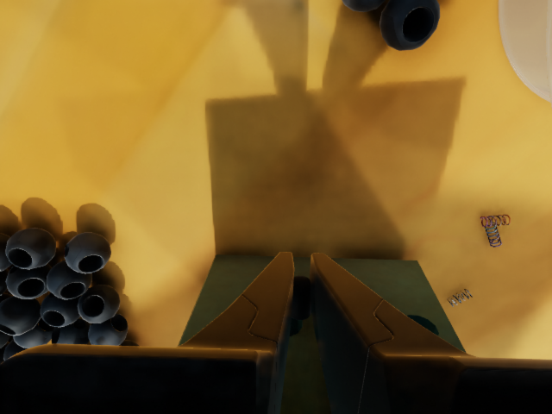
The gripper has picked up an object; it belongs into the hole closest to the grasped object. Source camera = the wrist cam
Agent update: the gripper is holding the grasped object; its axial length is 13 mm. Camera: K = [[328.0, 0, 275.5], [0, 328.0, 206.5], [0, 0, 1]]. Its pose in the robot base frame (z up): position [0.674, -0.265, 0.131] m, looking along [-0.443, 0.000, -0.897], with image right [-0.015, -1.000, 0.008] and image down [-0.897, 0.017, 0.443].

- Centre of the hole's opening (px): (284, 322)
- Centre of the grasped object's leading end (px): (299, 313)
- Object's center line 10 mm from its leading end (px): (300, 288)
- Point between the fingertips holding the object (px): (298, 267)
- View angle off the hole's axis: 44 deg
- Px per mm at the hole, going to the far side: 2.1
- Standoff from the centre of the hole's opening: 7 mm
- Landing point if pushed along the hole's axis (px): (299, 328)
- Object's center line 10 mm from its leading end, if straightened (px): (300, 290)

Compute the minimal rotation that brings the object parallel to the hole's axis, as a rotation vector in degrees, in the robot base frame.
[0, -6, 1]

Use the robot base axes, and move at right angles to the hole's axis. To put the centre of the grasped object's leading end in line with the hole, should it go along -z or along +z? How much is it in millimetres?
-z, 3 mm

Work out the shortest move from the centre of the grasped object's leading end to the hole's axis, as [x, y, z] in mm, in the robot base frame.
[0.0, 5.1, -2.7]

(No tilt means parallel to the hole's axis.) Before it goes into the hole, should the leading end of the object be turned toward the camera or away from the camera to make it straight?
away

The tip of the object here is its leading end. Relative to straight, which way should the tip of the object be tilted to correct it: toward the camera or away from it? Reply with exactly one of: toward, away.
away

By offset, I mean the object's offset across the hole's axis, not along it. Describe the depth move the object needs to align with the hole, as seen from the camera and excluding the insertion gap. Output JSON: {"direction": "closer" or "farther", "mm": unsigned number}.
{"direction": "farther", "mm": 2}

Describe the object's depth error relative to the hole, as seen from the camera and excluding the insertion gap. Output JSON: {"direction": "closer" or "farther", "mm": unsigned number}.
{"direction": "closer", "mm": 2}
